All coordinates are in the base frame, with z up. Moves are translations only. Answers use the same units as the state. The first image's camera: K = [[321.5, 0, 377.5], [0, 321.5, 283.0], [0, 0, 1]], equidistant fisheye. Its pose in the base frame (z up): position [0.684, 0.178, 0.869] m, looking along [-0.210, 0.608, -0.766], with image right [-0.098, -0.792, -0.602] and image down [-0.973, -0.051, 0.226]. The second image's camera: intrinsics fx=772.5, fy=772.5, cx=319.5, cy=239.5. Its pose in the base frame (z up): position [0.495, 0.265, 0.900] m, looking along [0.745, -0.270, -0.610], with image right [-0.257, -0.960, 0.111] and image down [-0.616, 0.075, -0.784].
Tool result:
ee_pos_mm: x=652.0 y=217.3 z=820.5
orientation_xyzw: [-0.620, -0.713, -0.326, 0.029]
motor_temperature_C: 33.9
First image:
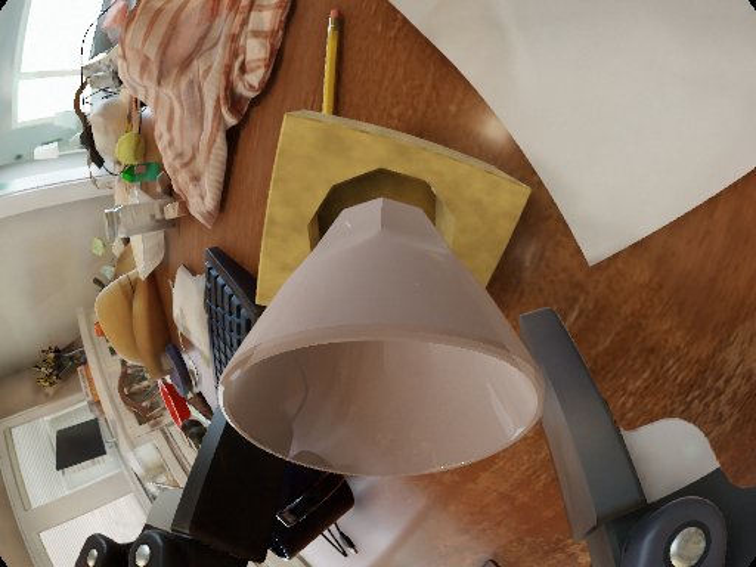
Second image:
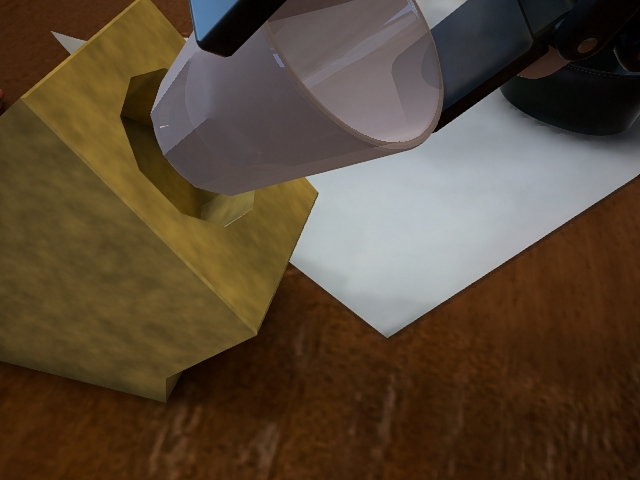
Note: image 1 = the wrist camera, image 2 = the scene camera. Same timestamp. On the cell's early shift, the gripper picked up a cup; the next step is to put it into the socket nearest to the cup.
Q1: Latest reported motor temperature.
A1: 33.9 C
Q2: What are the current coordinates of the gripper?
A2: x=652.0 y=217.3 z=820.5
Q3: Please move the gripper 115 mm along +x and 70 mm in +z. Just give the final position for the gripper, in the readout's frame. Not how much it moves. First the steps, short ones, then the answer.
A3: Now at x=652.0 y=217.3 z=820.5
Move by x=115.0 y=0.0 z=70.0
x: 652.0 + 115.0 = 767.0
y: 217.3 + 0.0 = 217.3
z: 820.5 + 70.0 = 890.5
Final answer: x=767.0 y=217.3 z=890.5
